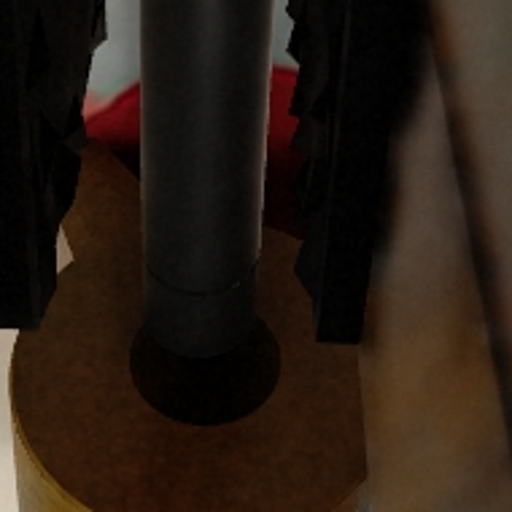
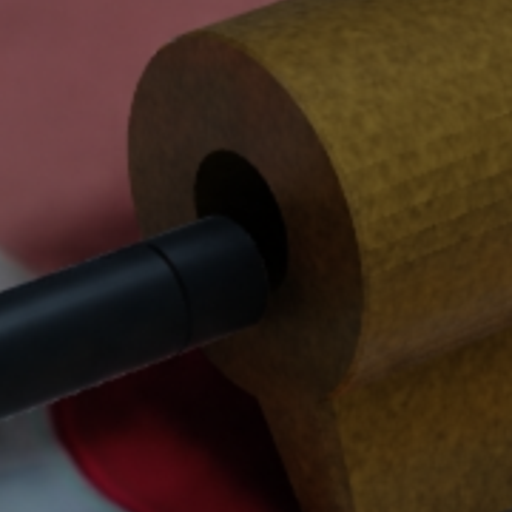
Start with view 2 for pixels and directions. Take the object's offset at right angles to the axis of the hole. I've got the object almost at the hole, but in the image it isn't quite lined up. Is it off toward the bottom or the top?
bottom
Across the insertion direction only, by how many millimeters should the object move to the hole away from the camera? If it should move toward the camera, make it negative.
-2.3 mm
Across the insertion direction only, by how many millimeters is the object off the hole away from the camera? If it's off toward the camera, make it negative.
+2.3 mm
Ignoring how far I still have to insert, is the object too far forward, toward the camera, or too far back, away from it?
It's too far back.
